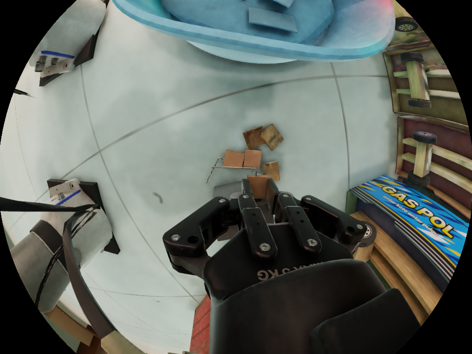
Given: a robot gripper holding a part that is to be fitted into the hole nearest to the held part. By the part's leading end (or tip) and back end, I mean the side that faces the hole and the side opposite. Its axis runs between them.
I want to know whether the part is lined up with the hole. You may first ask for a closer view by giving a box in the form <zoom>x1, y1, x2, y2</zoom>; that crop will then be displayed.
<zoom>210, 150, 310, 250</zoom>
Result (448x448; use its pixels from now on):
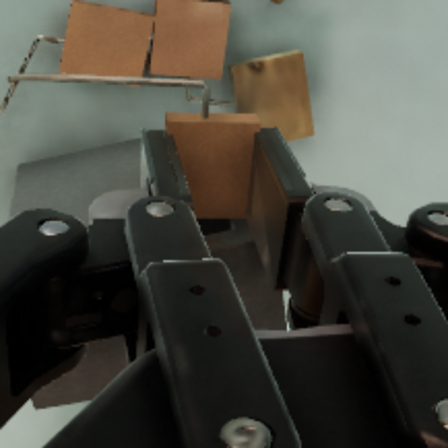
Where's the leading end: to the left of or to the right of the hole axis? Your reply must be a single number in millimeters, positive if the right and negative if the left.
6.0
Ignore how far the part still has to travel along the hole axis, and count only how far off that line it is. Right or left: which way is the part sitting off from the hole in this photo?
right
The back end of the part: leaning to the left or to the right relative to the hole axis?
Right
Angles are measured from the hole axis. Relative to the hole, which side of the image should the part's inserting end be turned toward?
Right
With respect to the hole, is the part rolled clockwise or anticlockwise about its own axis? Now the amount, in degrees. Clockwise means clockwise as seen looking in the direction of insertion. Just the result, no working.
1° clockwise
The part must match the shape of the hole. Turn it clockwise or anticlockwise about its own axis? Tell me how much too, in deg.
1° anticlockwise
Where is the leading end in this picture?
(204, 212)
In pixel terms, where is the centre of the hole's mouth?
(182, 231)
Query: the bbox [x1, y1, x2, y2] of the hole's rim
[132, 212, 235, 251]
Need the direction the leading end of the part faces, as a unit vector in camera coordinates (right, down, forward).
[-0.03, 0.92, 0.39]
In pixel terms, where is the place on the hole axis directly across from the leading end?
(179, 214)
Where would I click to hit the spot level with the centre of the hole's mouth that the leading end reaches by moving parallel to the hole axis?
(207, 229)
